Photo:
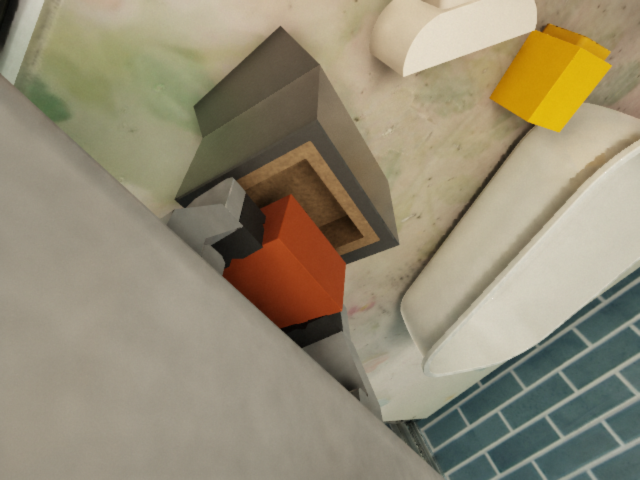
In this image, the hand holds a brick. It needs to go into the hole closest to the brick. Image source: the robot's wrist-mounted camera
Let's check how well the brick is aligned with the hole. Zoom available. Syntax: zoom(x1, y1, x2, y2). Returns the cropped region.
zoom(150, 90, 430, 370)
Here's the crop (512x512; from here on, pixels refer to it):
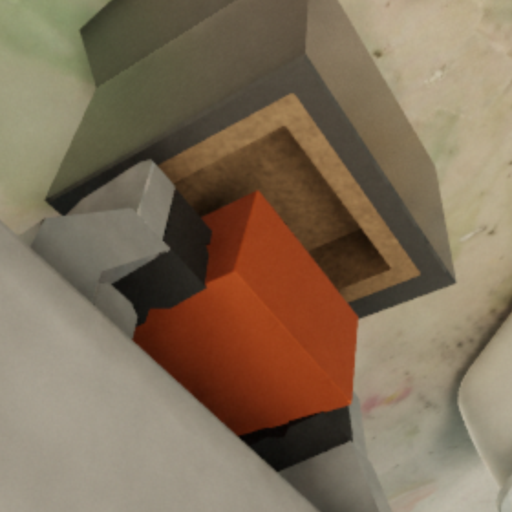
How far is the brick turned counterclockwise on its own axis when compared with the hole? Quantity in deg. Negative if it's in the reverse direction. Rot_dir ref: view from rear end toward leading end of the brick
1.2
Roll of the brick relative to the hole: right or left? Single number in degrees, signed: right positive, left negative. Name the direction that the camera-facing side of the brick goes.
-1.2
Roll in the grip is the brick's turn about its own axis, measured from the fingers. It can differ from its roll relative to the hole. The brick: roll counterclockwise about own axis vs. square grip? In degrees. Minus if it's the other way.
0.1
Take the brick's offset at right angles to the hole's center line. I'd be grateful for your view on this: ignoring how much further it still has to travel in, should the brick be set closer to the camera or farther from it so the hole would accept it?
closer
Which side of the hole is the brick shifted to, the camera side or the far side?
The far side, 5.2 mm.
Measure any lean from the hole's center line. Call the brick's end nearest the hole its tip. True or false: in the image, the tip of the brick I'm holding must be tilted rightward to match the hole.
False
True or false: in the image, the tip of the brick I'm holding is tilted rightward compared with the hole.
True
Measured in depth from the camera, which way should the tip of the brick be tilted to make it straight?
Toward the camera
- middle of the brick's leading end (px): [243, 270]
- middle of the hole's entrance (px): [255, 243]
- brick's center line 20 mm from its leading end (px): [220, 352]
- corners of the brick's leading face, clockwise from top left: [141, 246], [259, 189], [342, 294], [229, 336]
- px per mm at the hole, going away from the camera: 4.0
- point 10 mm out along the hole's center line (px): [250, 284]
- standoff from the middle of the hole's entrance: 2.0 mm
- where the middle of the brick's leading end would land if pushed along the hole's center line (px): [244, 262]
